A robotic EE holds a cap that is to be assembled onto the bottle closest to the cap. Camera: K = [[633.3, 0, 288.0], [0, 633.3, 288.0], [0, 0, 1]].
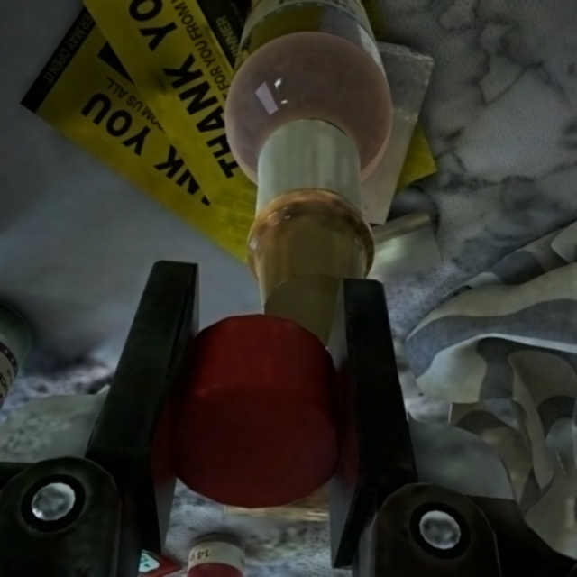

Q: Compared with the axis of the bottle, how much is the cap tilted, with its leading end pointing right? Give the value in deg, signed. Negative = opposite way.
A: 0
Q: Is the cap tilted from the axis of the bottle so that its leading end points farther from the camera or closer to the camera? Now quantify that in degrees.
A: farther, 5 degrees
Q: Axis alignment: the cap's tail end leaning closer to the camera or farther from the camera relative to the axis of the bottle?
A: closer
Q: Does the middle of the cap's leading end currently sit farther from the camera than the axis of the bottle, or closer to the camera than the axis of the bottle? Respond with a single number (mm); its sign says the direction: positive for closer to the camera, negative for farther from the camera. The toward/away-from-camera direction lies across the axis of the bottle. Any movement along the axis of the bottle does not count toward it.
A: 6
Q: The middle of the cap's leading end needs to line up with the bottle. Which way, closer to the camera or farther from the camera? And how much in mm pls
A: farther, 6 mm
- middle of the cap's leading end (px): (257, 377)
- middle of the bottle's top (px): (312, 313)
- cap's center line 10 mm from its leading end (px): (254, 426)
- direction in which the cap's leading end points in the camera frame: [0.01, -0.55, 0.83]
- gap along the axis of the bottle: 22 mm
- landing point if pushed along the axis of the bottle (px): (263, 286)
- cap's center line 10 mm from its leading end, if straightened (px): (254, 430)
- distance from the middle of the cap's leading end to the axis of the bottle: 11 mm
